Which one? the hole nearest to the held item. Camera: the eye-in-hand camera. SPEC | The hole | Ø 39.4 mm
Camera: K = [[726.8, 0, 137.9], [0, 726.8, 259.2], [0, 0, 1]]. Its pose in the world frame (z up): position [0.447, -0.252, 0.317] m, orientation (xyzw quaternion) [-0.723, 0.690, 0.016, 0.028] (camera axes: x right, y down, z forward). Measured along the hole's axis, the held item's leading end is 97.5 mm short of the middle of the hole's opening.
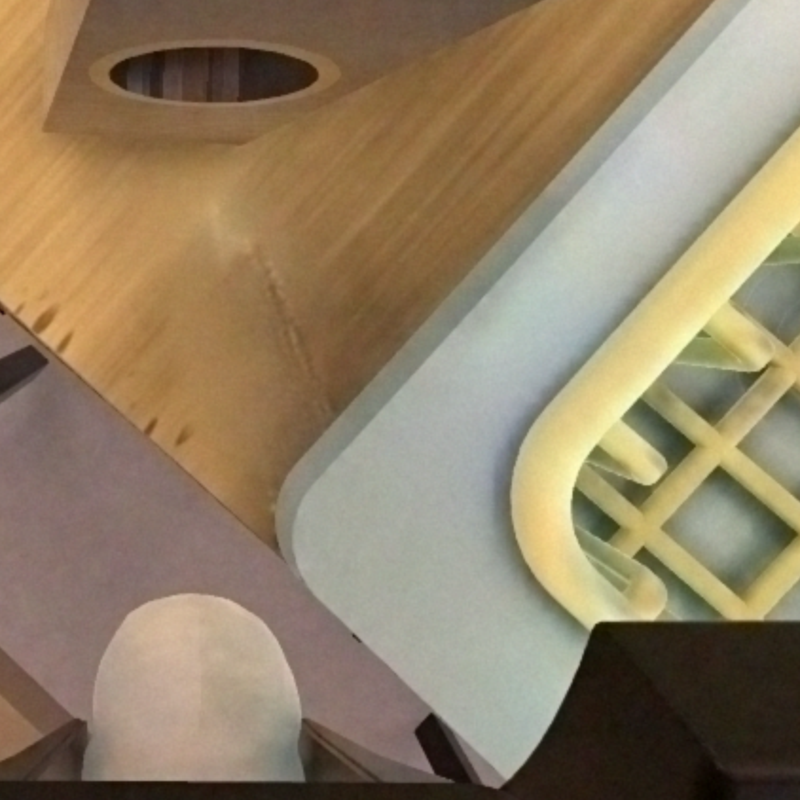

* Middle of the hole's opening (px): [211, 78]
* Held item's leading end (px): [199, 603]
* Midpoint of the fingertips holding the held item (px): [184, 739]
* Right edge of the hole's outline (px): [318, 79]
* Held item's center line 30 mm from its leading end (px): [194, 766]
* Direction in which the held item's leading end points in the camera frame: [0.03, -1.00, 0.00]
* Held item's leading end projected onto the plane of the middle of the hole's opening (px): [214, 73]

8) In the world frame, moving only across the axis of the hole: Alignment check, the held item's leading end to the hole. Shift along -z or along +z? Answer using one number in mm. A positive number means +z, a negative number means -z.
-3

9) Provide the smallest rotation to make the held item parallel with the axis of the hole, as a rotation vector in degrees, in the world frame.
[0, 1, 0]

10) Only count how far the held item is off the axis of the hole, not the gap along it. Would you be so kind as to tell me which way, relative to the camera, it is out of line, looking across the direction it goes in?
Toward the camera

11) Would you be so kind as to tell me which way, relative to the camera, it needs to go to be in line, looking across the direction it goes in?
Away from the camera

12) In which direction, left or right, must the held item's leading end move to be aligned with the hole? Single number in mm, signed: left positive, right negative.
0

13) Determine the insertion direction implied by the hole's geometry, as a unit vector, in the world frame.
[1.00, 0.02, 0.00]

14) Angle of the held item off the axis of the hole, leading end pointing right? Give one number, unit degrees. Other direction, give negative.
0
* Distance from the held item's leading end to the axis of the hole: 3 mm
